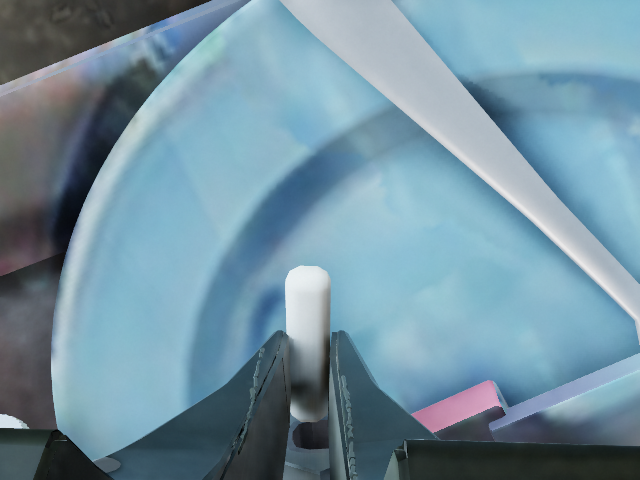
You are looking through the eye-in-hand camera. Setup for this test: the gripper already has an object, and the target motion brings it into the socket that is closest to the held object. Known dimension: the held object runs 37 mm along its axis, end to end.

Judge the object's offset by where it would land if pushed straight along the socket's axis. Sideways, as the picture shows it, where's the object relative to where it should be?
Too far left

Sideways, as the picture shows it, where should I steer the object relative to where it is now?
Further right
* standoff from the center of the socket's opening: 2.7 mm

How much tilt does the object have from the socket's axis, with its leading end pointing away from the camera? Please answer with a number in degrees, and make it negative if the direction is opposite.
15
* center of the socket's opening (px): (321, 433)

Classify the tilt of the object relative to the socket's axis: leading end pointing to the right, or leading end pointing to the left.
left
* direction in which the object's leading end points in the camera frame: [0.00, 0.85, 0.53]

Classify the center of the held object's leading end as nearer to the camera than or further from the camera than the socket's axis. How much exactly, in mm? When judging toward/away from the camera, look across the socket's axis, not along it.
3.4 mm further

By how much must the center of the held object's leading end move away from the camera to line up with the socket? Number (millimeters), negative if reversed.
-3.4
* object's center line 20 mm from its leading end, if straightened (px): (300, 328)
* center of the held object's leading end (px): (309, 415)
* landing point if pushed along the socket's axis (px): (310, 426)
